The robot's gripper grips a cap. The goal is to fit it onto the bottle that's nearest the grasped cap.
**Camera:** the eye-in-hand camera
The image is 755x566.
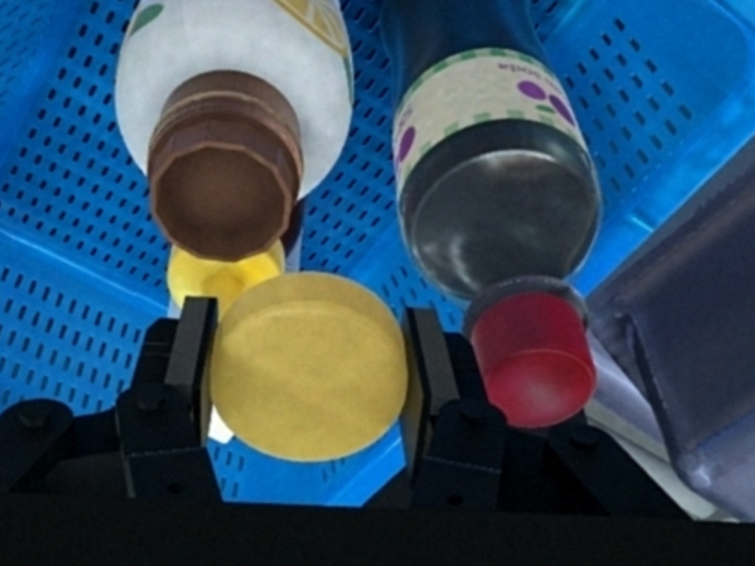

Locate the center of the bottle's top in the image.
(220, 204)
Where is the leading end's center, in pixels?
(308, 351)
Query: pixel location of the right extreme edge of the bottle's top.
(291, 211)
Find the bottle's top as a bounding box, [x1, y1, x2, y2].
[149, 141, 291, 262]
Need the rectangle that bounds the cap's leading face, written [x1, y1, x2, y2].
[214, 268, 404, 424]
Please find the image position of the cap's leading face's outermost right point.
(402, 359)
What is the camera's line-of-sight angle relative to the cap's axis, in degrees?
35.1 degrees
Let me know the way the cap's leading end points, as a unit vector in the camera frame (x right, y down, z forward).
[0.00, -0.60, 0.80]
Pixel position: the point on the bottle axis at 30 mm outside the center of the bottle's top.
(209, 281)
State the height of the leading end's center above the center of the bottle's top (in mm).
45.1 mm
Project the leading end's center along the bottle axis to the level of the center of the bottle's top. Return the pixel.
(311, 228)
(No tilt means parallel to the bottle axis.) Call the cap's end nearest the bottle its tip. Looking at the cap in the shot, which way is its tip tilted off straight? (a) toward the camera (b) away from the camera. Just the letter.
b
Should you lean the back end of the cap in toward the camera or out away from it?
away
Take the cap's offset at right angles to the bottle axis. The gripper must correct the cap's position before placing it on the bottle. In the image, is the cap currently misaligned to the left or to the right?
To the right
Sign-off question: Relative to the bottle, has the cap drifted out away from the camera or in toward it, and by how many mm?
Out away from the camera, 4.6 mm
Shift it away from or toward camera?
Toward
